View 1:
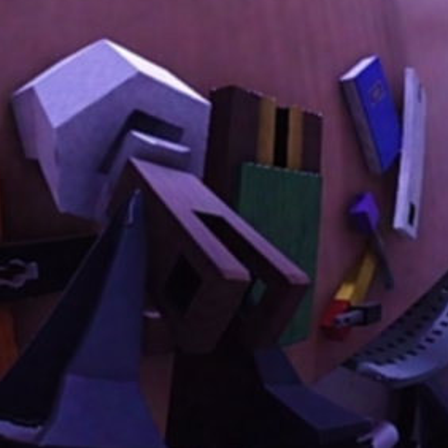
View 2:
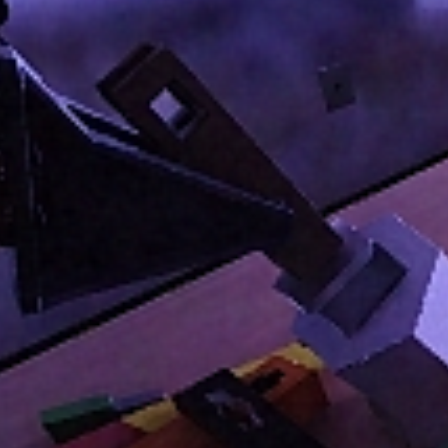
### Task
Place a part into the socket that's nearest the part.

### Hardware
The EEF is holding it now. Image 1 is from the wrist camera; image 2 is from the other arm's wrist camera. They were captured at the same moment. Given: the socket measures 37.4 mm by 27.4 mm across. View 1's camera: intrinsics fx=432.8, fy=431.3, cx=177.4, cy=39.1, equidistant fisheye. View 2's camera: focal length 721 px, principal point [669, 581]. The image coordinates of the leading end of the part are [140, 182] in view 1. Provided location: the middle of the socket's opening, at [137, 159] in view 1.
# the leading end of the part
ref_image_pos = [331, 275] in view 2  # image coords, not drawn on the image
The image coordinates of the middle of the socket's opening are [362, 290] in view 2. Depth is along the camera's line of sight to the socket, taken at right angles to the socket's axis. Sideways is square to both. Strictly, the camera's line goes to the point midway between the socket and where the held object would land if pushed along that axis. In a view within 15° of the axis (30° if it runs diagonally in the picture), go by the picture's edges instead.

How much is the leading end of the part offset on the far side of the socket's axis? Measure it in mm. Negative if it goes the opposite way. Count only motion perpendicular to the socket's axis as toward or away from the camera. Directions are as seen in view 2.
2.2
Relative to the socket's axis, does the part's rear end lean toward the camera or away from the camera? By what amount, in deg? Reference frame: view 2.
11.2° away
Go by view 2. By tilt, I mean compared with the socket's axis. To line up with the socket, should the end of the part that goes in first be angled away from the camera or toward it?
away
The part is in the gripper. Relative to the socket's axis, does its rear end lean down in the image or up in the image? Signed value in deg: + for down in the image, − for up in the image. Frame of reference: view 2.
-6.1
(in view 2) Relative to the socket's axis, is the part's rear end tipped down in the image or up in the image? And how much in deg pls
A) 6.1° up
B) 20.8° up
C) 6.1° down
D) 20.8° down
A
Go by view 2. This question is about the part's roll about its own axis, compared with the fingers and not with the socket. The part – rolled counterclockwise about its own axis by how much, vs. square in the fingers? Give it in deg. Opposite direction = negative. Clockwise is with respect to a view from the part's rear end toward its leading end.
5.5
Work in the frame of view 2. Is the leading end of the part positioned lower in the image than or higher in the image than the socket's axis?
lower
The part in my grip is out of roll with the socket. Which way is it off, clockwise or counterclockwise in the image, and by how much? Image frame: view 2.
Counterclockwise, by 5.4°.
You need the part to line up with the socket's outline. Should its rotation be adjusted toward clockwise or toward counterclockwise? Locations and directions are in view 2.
It should be adjusted toward clockwise.
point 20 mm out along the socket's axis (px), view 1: [159, 186]
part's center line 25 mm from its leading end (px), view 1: [164, 212]
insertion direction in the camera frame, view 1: [-0.47, -0.28, 0.84]
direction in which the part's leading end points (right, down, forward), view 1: [-0.37, -0.10, 0.92]
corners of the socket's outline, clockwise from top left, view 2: [374, 240], [410, 269], [349, 341], [316, 310]
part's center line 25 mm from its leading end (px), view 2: [278, 221]
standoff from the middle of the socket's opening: 12.3 mm
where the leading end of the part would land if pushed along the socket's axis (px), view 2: [353, 294]
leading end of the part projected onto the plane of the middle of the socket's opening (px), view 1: [128, 165]
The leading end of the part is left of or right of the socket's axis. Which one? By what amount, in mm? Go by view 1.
4.3 mm left
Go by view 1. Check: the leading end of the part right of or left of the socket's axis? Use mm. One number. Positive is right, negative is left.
-4.3
